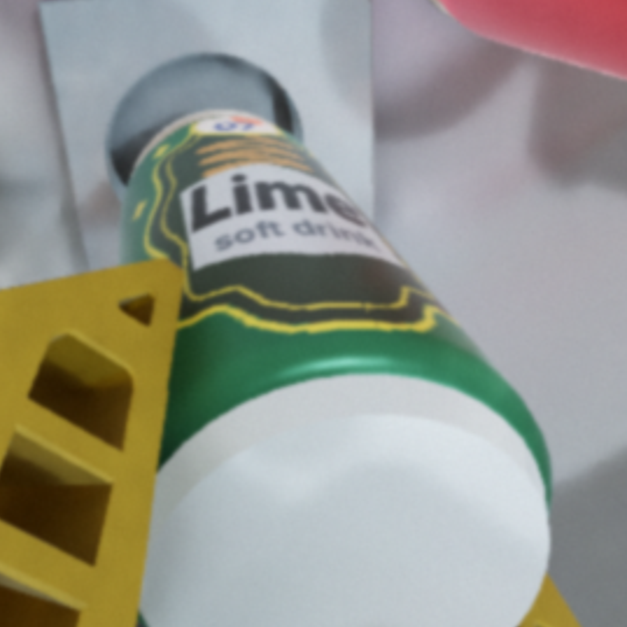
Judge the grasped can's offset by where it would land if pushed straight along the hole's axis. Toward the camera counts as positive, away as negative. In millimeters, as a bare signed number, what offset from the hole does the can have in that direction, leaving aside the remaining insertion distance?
-14
